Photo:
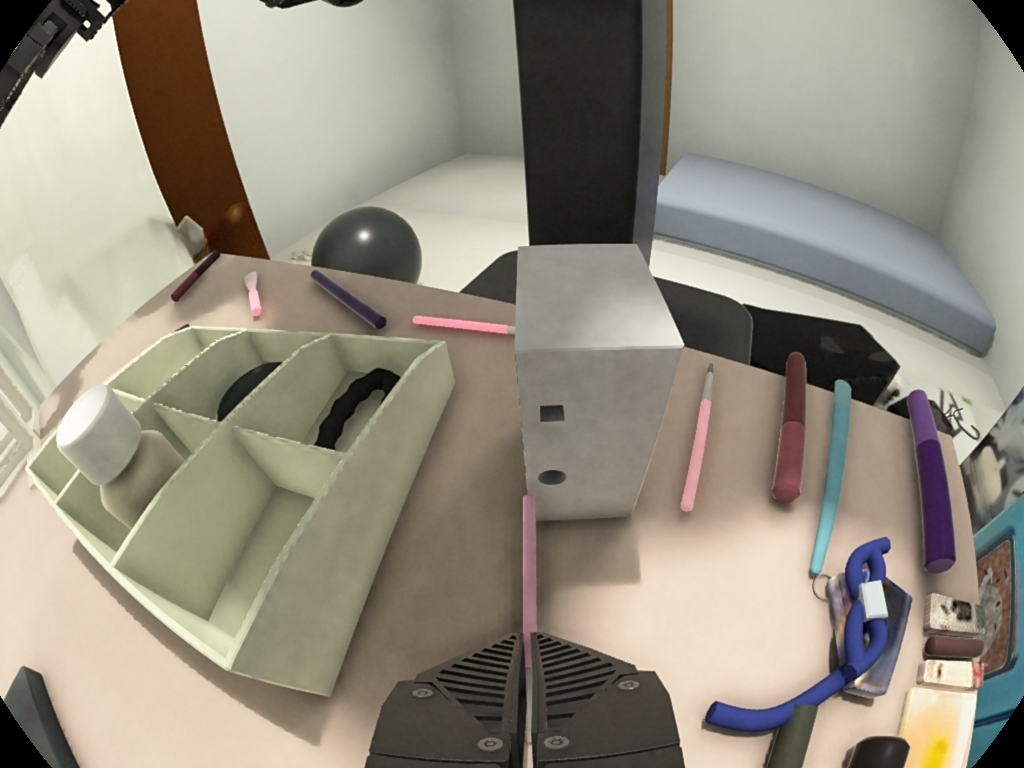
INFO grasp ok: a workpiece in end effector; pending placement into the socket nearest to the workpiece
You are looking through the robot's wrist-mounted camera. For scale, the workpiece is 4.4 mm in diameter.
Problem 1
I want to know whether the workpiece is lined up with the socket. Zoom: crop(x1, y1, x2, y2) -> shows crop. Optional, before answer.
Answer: crop(470, 440, 600, 570)
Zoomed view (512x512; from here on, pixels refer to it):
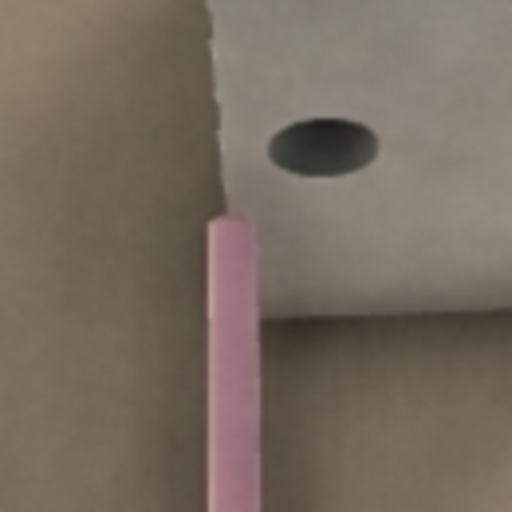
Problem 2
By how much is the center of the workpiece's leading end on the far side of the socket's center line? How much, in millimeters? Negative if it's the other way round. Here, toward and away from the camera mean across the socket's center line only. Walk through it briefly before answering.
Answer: Leading end at (232,217), socket at (323,148)
Gap along the axis ≈ 2.4 mm
Pushed straight in, it lands at (232,195)
Its miss has a component of 45.1 px farther from the camera
Scale that way ≈ 5.6 px/mm
Offset = 45.1 / 5.6 = 8.1 mm
=> +8.1
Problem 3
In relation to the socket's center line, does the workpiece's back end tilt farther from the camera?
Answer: yes
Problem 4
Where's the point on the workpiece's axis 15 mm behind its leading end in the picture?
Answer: (234,375)
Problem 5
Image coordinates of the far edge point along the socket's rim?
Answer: (322,177)
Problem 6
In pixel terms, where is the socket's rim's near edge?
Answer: (324,118)
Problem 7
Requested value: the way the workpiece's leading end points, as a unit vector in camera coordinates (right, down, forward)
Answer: [0.00, -0.86, 0.51]
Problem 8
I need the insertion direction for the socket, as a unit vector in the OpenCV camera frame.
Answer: [0.03, -0.71, 0.71]
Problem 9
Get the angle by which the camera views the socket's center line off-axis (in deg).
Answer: 58
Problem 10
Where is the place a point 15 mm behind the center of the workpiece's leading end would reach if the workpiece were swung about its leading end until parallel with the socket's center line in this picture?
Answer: (231,363)
